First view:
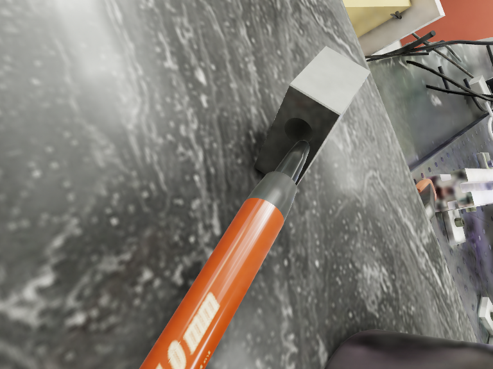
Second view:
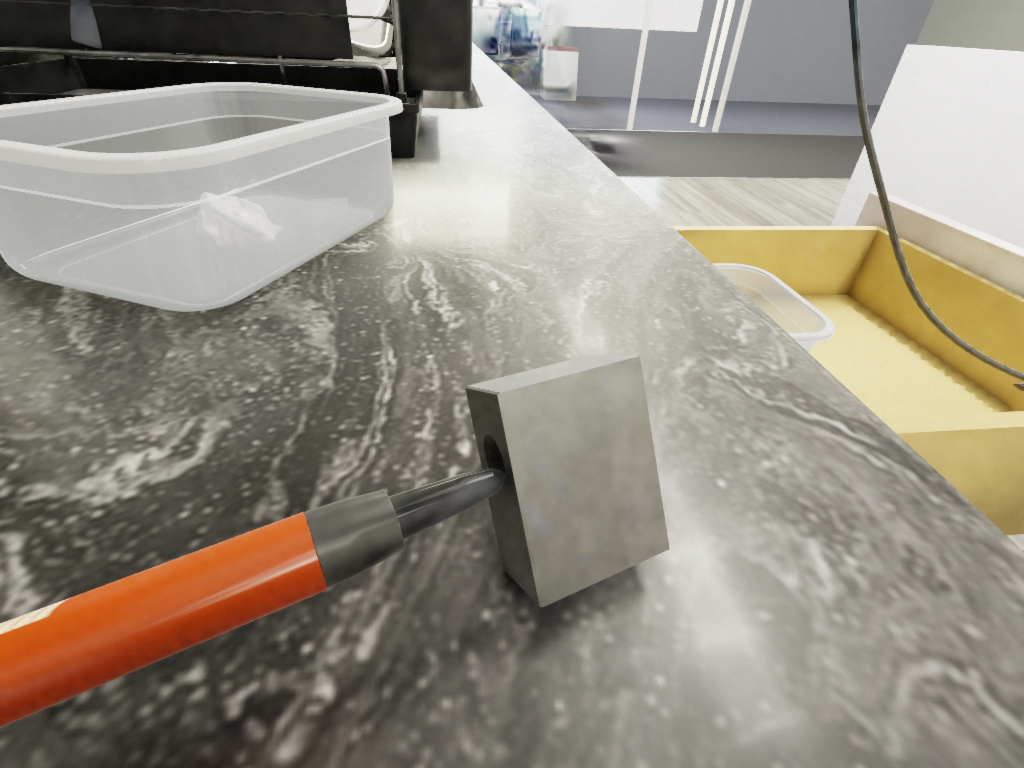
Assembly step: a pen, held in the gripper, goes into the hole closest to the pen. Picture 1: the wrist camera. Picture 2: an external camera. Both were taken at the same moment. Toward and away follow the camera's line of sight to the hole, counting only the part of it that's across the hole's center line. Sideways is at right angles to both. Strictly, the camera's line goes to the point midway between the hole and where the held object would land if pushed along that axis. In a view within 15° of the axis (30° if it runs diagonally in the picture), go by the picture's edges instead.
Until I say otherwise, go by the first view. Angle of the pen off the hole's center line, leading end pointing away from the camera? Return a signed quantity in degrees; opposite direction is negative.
-1
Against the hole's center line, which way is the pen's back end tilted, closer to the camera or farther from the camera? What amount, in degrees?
farther, 1°
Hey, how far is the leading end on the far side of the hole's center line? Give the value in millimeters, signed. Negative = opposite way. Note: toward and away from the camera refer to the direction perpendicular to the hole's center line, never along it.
+2.0
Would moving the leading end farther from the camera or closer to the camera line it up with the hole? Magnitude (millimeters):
closer, 2.0 mm
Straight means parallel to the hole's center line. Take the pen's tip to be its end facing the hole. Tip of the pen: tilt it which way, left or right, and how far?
4° to the right
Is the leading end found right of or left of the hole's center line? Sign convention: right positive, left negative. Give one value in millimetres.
+4.3
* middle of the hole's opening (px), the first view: (298, 131)
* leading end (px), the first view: (305, 142)
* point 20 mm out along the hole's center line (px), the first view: (272, 163)
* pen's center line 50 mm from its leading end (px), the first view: (243, 248)
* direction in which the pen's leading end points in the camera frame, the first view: [0.44, -0.66, 0.61]
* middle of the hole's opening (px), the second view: (494, 459)
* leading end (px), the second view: (503, 475)
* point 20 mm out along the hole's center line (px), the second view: (399, 489)
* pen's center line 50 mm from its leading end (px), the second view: (226, 585)
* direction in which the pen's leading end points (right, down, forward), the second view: [0.86, -0.26, 0.43]
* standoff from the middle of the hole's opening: 0.1 mm
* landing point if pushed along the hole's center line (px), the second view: (503, 475)
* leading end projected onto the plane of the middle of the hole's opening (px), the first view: (305, 142)
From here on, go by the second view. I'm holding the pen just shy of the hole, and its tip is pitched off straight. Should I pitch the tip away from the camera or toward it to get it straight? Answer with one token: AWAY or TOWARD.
TOWARD
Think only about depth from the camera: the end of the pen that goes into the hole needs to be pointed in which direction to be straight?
Toward the camera
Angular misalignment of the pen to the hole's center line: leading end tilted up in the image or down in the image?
up
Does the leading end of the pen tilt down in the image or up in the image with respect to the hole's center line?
up
